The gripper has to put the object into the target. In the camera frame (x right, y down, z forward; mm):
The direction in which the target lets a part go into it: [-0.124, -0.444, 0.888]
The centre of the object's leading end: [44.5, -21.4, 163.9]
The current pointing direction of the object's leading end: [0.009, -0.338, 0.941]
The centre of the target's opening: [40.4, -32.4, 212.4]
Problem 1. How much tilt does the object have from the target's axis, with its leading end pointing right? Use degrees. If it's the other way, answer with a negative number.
+8
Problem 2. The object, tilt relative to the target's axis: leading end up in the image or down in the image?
Down
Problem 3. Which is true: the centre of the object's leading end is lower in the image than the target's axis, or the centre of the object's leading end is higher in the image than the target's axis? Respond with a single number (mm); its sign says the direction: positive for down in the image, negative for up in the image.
-11.9
